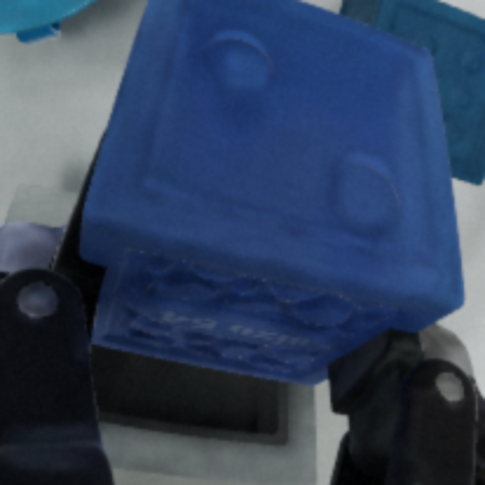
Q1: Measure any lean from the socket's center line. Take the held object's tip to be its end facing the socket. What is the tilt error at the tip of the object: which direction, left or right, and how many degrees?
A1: Left, 6°

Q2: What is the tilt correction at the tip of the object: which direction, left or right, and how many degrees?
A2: Right, 6°

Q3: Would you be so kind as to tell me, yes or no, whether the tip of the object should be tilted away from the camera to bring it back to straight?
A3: No
